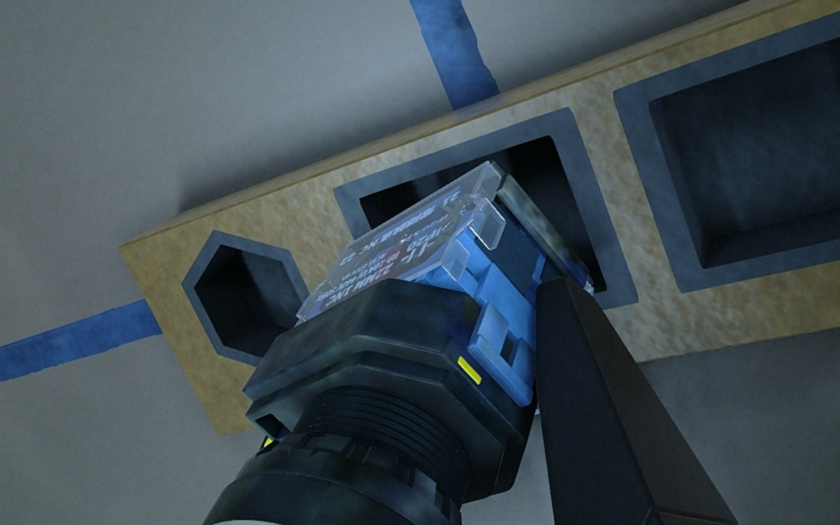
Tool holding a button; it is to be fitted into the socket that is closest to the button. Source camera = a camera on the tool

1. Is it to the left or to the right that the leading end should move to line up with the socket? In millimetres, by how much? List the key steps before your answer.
Leading end at (466, 262), socket at (478, 242)
Gap along the axis ≈ 8.4 mm
Pushed straight in, it lands at (482, 242)
Its miss has a component of 4.5 px to the right
Scale that way ≈ 5.77 px/mm
Offset = 4.5 / 5.77 = 0.8 mm
Answer: Left, 0.8 mm

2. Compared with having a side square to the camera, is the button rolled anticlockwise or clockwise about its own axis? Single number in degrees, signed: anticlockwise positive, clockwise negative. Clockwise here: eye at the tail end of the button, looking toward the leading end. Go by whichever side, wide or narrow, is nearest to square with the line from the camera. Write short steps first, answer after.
Across its leading end, its midline runs from (413, 202) to (516, 318)
Square to the camera, that would run from (391, 229) to (543, 295)
So it's rolled about 32° clockwise
Answer: -32

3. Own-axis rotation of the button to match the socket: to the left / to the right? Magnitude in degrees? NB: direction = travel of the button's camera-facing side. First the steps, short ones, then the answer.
Across its leading end, its midline runs from (413, 202) to (516, 318)
Matched to the socket, that would run from (428, 195) to (501, 323)
So it's rolled about 13° to the left
Answer: Right, 13°

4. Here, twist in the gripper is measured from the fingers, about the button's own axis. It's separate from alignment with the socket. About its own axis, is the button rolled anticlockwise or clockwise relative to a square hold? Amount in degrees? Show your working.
Across its leading end, its midline runs from (413, 202) to (516, 318)
Square in the fingers, that would run from (420, 198) to (508, 321)
So it's rolled about 7° anticlockwise
Answer: Anticlockwise, 7°

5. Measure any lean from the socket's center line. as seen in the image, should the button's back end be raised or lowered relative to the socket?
it should be raised.

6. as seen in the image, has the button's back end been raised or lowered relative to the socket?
it's been lowered.

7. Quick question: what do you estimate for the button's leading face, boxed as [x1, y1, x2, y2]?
[343, 152, 602, 350]

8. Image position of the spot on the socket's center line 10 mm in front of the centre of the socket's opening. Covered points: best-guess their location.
(458, 266)

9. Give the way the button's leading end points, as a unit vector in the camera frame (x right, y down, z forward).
[0.31, -0.60, 0.73]

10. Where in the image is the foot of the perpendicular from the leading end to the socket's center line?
(461, 262)
